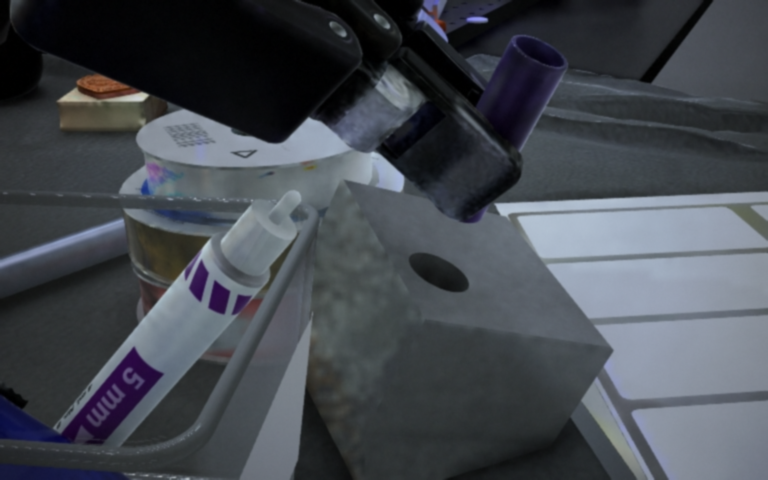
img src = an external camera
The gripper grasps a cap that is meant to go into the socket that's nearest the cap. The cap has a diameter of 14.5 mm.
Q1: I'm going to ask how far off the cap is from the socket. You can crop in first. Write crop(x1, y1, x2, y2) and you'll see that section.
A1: crop(240, 0, 620, 380)
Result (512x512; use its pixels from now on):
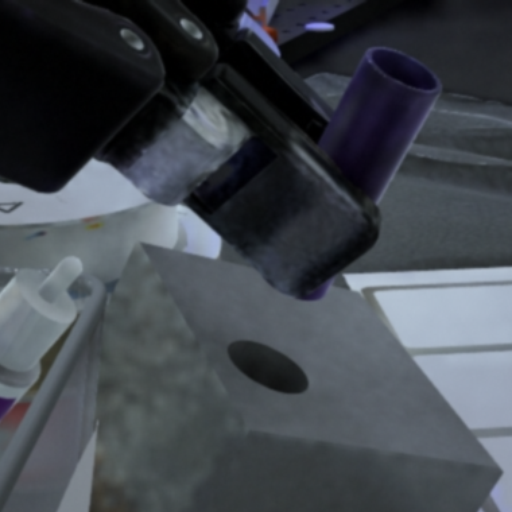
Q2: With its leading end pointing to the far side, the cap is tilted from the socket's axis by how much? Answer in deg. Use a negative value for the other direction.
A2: 10
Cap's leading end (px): (291, 275)
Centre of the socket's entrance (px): (268, 366)
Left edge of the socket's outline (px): (228, 345)
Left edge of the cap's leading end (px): (257, 257)
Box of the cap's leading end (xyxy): [256, 251, 326, 301]
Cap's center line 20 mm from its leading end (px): (338, 190)
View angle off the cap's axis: 59 deg
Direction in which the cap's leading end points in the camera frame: [-0.37, 0.73, 0.57]
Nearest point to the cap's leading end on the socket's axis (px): (309, 288)
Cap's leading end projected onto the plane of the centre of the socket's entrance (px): (250, 354)
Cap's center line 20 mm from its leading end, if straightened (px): (339, 183)
